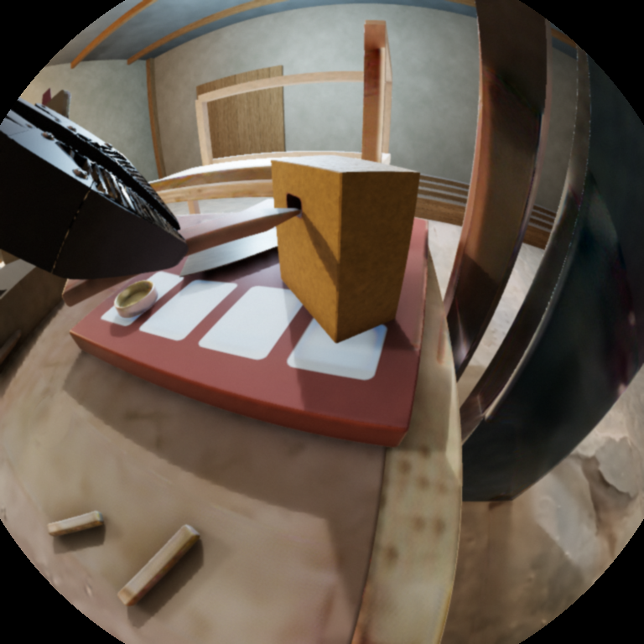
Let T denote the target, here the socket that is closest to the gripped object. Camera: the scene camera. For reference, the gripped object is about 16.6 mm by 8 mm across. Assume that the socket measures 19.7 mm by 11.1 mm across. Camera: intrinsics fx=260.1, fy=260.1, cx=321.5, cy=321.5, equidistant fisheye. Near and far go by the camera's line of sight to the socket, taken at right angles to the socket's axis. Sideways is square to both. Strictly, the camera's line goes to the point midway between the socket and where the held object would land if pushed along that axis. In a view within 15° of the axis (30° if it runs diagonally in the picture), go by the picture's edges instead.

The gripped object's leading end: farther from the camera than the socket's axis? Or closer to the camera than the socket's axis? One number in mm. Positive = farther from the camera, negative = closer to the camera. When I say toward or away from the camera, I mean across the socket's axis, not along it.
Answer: -8.2
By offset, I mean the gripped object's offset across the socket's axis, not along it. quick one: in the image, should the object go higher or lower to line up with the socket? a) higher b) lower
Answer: a
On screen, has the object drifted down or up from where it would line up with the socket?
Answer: Down
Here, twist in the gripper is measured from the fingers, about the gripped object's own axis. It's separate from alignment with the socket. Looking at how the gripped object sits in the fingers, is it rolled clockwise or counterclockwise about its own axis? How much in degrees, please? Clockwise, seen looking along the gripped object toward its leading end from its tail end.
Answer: Counterclockwise, 4.2 degrees
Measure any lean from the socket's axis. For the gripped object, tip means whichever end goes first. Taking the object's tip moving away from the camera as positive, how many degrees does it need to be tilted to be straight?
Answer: -4.8°
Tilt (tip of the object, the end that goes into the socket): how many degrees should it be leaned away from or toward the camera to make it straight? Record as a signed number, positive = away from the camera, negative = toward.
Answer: -4.8°
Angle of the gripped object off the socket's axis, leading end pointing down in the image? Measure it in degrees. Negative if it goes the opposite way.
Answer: -1.3
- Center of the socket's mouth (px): [293, 205]
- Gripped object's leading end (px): [299, 210]
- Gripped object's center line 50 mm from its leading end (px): [204, 235]
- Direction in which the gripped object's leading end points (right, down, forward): [0.83, -0.37, 0.42]
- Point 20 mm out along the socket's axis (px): [258, 212]
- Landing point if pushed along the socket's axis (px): [300, 210]
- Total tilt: 5.0 degrees
